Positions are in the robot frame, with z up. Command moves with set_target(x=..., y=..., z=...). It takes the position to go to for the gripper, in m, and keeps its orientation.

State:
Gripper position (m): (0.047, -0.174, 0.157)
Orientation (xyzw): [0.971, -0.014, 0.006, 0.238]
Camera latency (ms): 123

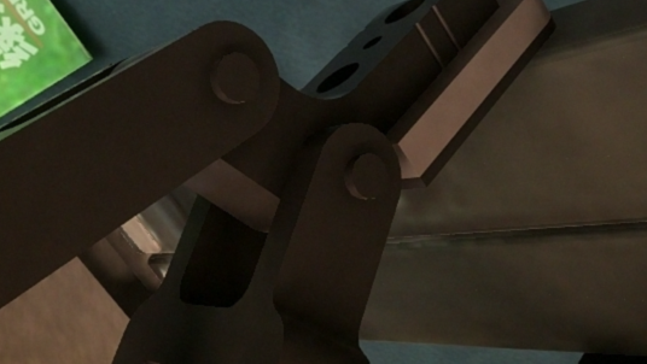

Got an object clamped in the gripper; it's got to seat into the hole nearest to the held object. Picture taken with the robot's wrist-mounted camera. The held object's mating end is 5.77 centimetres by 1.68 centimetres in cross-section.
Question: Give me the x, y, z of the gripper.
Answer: (0.047, -0.174, 0.157)
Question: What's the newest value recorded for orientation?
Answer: [0.971, -0.014, 0.006, 0.238]
